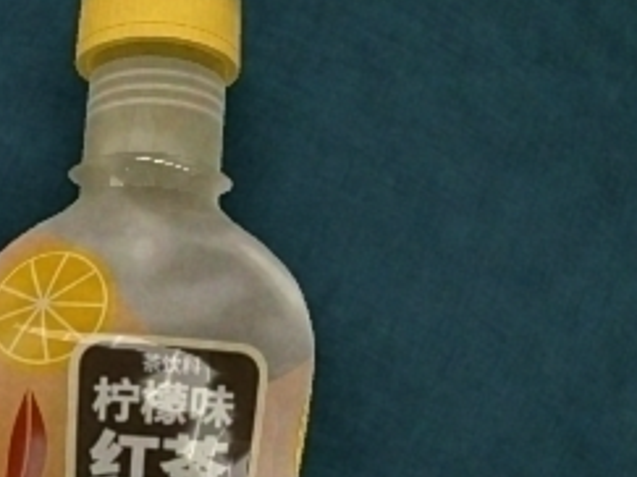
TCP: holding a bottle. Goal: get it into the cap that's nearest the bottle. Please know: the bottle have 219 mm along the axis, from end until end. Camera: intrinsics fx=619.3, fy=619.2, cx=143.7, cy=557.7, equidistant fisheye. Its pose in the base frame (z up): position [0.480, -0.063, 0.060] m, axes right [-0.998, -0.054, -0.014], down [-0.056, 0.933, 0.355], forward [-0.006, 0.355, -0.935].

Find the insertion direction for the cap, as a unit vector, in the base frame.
[0.01, -1.00, 0.00]

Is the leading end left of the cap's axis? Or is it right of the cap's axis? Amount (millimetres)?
Right, 0.2 mm

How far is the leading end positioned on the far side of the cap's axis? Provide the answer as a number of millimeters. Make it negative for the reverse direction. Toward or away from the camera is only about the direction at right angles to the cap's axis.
1.7

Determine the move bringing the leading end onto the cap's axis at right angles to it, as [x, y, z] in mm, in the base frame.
[0.2, 0.0, 1.7]

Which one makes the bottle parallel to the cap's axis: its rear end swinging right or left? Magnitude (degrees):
Right, 1°

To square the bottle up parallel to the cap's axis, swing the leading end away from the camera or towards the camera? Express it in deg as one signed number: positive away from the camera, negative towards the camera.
-1

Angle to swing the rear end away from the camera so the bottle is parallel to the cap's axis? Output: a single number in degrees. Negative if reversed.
1
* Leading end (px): (157, 83)
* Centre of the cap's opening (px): (157, 70)
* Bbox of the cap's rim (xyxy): [87, 41, 227, 94]
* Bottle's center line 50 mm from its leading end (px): (140, 327)
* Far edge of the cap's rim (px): (155, 94)
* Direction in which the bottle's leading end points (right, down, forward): [0.07, -0.94, -0.34]
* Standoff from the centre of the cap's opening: 2.4 mm
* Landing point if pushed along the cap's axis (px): (158, 73)
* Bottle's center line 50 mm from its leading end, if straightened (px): (145, 328)
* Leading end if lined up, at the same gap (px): (156, 80)
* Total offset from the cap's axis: 1.7 mm
